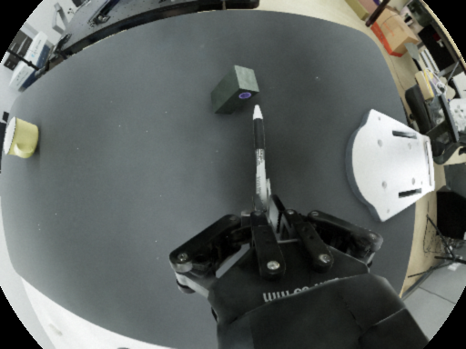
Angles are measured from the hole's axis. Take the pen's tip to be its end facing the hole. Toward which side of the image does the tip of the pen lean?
Right

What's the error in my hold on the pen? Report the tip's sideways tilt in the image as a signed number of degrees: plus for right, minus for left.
7.8°

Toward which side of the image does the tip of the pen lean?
Right

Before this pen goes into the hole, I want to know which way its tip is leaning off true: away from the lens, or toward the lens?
Away from the lens

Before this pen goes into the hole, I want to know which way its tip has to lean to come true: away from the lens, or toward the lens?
Toward the lens

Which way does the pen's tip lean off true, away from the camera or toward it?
Away

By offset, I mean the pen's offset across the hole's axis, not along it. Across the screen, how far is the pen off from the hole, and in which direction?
10.5 mm to the right

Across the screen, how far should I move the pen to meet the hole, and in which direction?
10.5 mm to the left
